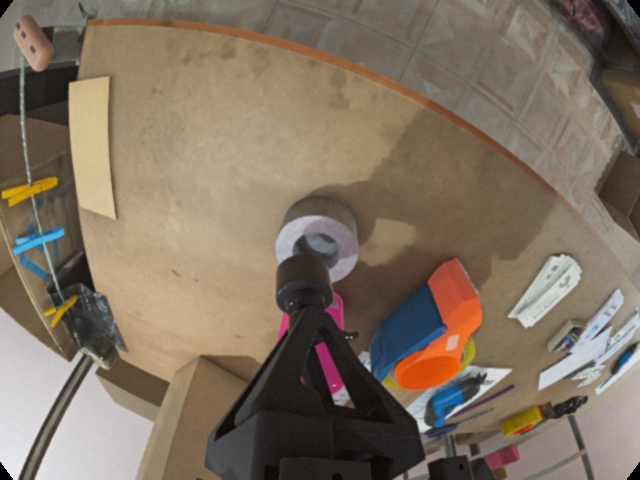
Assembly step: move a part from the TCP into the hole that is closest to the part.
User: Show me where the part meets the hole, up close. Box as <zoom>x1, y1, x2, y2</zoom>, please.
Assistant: <zoom>240, 190, 370, 320</zoom>
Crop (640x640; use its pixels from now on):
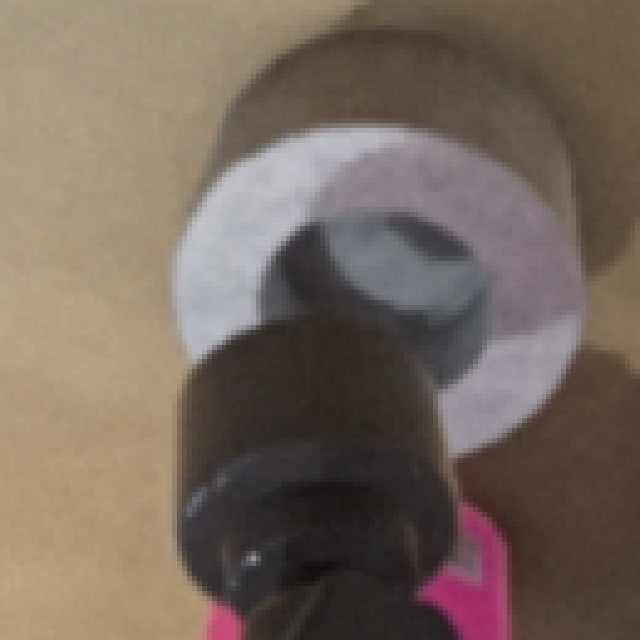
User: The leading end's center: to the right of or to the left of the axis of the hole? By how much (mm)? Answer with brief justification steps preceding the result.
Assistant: Leading end at [307, 418], hole at [375, 311]
Gap along the axis ≈ 29.1 mm
Pushed straight in, it lands at [327, 297]
Its miss has a component of 49.1 px left
Scale that way ≈ 6.6 px/mm
Offset = 49.1 / 6.6 = 7.4 mm
Answer: Left, 7.4 mm
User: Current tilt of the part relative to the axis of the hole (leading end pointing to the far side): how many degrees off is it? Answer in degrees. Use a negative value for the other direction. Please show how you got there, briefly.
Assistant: Leading end at [307, 418]
20 mm back along its center line: [317, 530]
If it were straight, that would be at [289, 522]
The difference has a component of 6.3 px to the far side
At about 5.82 px/mm, that's 6.3 / 5.82 = 1.1 mm
Its tail end leans asin(1.1 / 20) = 3° that way, so its leading end points to the near side
Answer: -3
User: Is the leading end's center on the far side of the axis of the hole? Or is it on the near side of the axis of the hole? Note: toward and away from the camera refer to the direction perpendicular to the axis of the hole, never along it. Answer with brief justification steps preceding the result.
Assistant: Leading end at [307, 418], hole at [375, 311]
Gap along the axis ≈ 29.1 mm
Pushed straight in, it lands at [327, 297]
Its miss has a component of 7.7 px to the near side
Scale that way ≈ 5.43 px/mm
Offset = 7.7 / 5.43 = 1.4 mm
Answer: Near side
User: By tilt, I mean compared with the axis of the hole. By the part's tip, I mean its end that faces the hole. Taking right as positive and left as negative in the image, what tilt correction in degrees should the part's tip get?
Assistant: 10°
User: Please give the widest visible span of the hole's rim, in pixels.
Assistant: 237 px
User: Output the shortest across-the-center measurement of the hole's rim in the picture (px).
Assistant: 194 px
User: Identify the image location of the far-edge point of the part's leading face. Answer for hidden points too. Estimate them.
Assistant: [295, 508]
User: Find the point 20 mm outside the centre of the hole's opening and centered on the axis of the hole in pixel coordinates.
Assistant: [366, 393]
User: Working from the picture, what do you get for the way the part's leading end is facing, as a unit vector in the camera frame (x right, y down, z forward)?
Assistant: [-0.11, -0.59, 0.80]
